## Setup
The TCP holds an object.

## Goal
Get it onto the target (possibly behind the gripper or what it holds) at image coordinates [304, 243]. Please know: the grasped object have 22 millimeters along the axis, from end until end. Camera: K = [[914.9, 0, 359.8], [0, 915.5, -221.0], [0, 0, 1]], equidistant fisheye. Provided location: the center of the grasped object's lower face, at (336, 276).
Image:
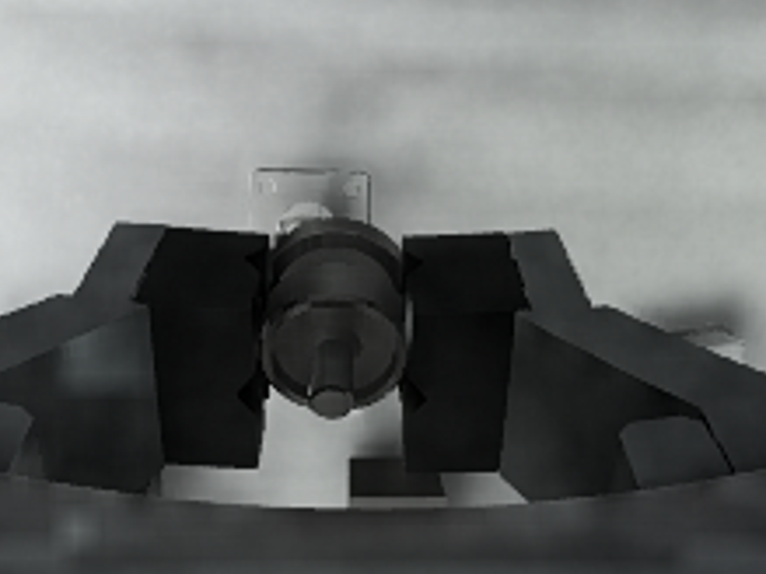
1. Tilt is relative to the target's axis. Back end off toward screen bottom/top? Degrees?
Toward screen bottom, 19.6°
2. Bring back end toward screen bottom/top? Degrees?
Toward screen top, 19.6°
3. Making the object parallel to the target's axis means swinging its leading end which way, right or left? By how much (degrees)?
Left, 0.8°
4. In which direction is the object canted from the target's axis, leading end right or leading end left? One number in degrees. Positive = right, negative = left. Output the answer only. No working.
0.8
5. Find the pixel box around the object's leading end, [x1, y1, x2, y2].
[264, 215, 408, 334]
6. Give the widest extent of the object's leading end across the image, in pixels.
144 px
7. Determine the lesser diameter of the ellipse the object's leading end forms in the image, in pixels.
118 px
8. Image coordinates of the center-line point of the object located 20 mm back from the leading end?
(332, 389)
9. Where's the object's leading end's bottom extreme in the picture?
(337, 334)
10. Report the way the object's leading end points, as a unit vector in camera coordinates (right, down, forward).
[0.00, 0.02, 1.00]
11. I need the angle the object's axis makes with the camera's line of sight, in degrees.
30.0°
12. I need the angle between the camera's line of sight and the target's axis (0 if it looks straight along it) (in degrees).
8.6°
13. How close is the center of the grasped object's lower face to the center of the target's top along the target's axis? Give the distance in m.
Unclear from nearly end-on: roughly 0.0170 to 0.0310 m. A side view would help.
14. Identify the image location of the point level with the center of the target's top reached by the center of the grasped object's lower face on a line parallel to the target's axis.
(338, 241)
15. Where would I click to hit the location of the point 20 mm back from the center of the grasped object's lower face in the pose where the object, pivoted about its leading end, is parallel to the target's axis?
(335, 318)
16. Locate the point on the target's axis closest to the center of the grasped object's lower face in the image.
(292, 279)
